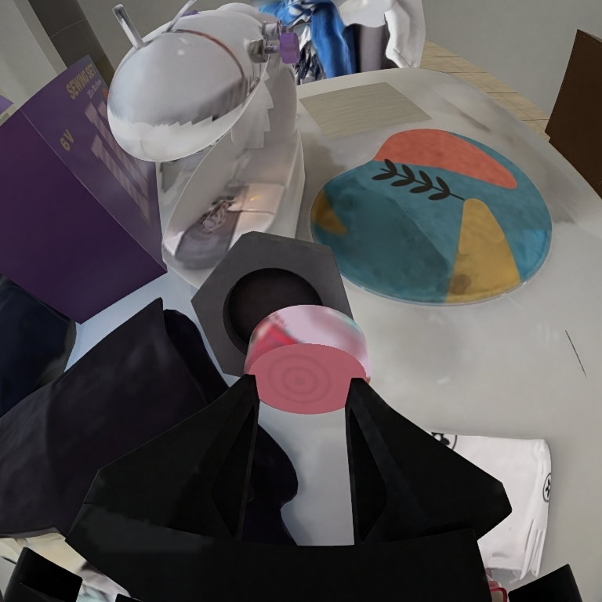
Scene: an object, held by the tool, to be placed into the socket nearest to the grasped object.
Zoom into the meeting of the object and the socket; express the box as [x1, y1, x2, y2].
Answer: [120, 200, 390, 470]
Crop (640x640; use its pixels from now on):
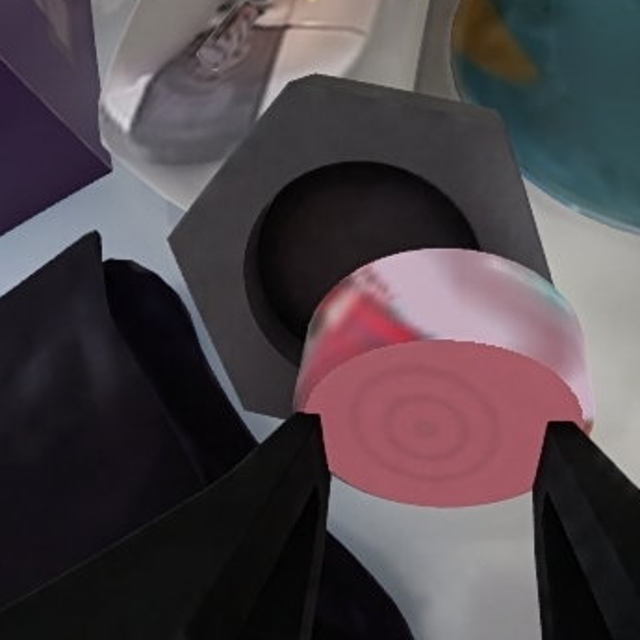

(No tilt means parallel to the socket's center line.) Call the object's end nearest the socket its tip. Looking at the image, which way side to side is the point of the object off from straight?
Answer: Left

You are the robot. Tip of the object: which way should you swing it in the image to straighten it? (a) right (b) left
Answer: a

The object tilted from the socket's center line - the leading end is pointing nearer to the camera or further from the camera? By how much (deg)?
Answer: 21 deg nearer

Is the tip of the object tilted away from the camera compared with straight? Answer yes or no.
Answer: no

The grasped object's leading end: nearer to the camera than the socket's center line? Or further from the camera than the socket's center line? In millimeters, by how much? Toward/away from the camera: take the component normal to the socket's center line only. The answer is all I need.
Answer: 2 mm further

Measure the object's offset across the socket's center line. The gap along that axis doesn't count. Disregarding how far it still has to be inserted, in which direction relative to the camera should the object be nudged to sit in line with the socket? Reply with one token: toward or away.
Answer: toward

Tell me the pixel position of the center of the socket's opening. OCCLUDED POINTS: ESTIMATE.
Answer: (361,282)

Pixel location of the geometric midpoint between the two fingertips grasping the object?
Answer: (433,429)

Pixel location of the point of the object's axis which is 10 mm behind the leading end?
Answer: (444,396)

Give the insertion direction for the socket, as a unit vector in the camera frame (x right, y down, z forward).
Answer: [0.03, -0.29, 0.96]

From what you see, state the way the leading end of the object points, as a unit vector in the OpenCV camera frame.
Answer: [0.03, -0.62, 0.79]

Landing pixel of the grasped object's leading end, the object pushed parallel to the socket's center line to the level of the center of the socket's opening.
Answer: (446,308)

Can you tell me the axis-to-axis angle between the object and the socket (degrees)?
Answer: 21

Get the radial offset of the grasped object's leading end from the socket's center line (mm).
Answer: 17
